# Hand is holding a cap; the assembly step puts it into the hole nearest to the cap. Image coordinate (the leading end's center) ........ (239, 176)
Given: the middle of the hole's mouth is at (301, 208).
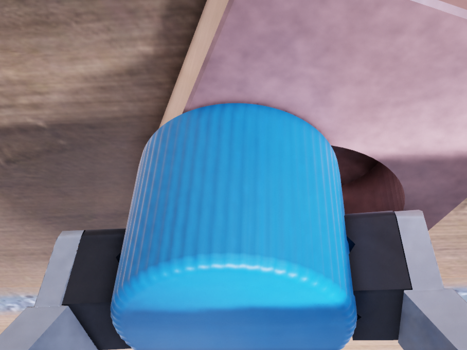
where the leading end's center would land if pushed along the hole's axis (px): (239, 169)

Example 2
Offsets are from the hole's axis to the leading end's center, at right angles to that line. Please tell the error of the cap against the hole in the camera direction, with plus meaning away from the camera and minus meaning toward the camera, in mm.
-15 mm

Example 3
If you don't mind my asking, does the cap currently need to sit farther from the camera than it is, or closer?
farther
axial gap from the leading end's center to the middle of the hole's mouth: 2 mm
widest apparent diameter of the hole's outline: 204 px
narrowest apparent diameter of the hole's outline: 113 px

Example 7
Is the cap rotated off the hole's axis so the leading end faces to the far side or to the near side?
far side

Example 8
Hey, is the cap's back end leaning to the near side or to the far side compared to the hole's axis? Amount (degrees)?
near side, 4.2°
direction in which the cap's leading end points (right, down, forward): [0.03, -0.67, 0.74]
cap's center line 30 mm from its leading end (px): (233, 311)
